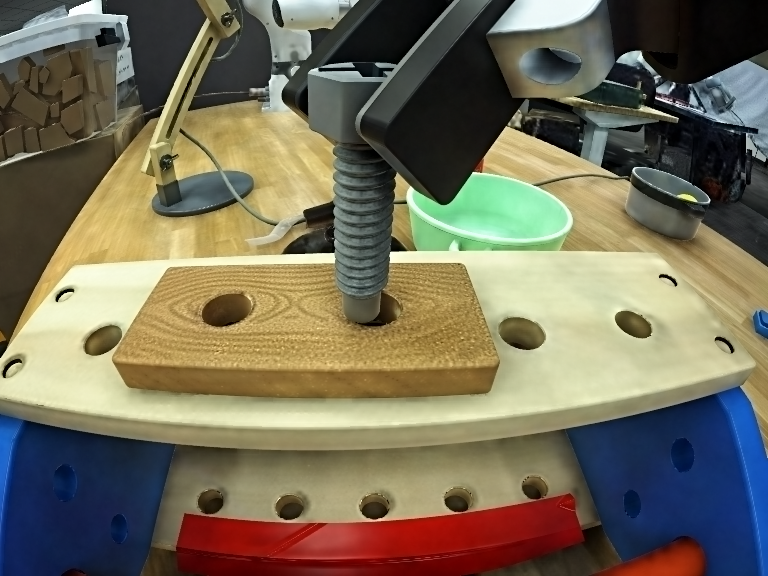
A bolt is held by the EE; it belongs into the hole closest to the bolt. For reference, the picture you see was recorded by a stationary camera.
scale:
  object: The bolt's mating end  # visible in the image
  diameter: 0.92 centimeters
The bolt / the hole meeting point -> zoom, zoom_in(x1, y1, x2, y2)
zoom_in(240, 150, 500, 410)
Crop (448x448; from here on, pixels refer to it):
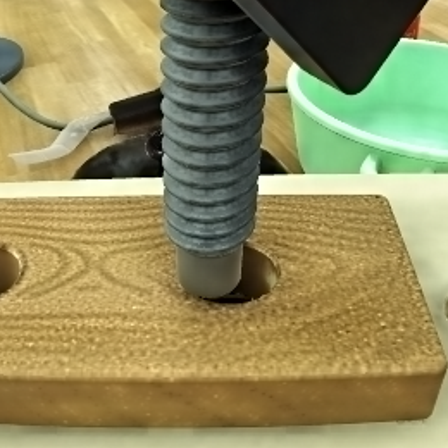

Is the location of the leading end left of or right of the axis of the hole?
Left

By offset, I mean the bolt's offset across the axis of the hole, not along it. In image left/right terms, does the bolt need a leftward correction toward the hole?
No

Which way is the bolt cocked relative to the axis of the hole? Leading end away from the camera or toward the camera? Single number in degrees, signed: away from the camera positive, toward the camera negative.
5

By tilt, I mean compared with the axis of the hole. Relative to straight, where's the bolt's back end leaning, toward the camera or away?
It's leaning toward the camera.

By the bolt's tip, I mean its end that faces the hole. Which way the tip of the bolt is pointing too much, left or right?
It points too much to the left.

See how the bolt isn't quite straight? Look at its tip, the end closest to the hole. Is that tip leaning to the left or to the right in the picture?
Left

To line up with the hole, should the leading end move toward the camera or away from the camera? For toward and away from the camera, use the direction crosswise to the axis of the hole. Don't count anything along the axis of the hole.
Away

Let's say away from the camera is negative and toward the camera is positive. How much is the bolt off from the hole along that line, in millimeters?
+4.0 mm
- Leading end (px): (208, 277)
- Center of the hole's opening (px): (230, 270)
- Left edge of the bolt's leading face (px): (176, 276)
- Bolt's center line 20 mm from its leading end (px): (211, 149)
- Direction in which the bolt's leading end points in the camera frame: [-0.05, 0.76, 0.65]
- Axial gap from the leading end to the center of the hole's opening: 2.0 mm
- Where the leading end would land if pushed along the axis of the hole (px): (209, 288)
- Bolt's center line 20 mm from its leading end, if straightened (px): (206, 142)
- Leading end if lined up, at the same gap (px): (230, 258)
